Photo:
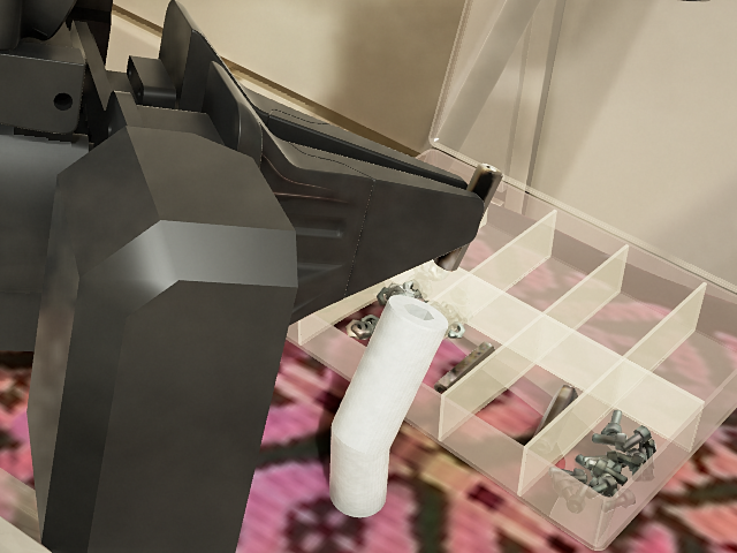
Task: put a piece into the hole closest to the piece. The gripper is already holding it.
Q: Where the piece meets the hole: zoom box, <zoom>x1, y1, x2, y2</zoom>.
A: <zoom>330, 130, 540, 340</zoom>
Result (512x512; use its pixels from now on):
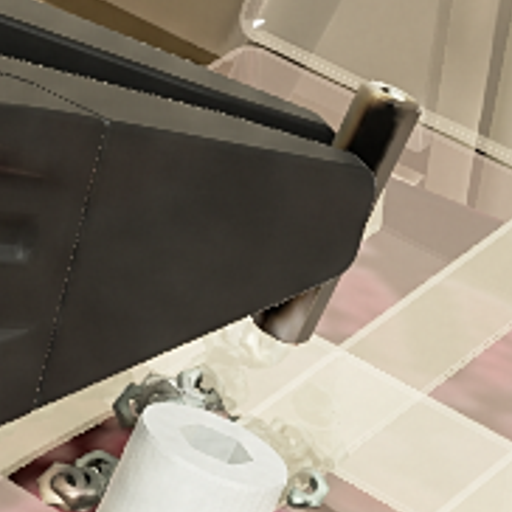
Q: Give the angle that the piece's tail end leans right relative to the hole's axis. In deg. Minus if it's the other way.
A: +1
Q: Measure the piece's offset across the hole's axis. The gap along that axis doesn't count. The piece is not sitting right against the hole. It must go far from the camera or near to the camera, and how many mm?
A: Near to the camera, by 3 mm.
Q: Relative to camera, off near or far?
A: Far
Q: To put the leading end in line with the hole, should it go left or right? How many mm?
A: left, 1 mm
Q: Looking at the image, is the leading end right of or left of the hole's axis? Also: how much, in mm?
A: right, 1 mm
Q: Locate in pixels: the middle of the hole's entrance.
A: [215, 444]
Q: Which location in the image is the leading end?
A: [277, 331]
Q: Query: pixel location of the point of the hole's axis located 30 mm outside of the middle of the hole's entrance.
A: [342, 173]
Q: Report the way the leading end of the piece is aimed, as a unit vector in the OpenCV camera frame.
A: [-0.40, 0.85, 0.34]
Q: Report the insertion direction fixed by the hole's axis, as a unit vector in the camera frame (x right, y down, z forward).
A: [-0.38, 0.86, 0.35]
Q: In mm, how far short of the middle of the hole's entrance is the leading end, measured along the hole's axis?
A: 12 mm
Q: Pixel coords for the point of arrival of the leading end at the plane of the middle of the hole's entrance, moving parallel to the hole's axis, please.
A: [227, 436]
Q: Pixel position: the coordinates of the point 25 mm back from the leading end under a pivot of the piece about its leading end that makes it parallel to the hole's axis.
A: [384, 102]
